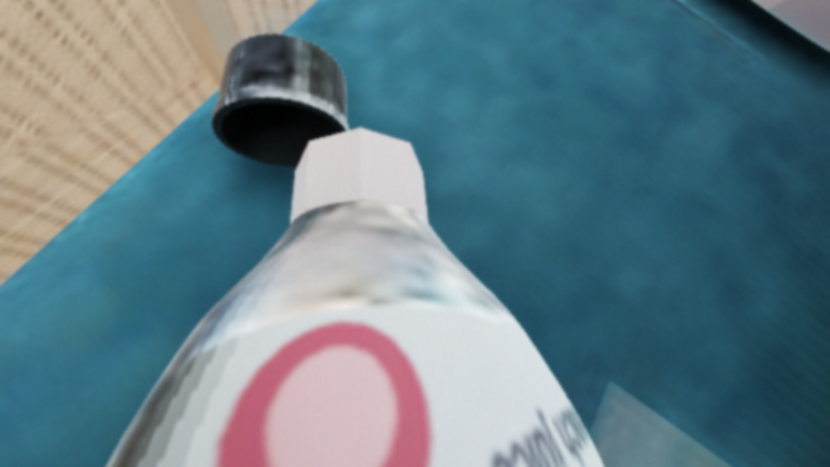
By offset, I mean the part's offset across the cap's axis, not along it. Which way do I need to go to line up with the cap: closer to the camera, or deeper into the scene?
Deeper into the scene.

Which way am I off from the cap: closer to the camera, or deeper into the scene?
Closer to the camera.

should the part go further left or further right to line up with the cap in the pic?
further left

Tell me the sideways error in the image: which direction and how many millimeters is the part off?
Right, 18.0 mm

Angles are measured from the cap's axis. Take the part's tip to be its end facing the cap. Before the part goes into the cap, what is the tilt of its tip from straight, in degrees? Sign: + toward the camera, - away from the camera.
-9°

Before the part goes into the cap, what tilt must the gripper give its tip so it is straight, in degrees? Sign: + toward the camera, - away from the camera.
+9°
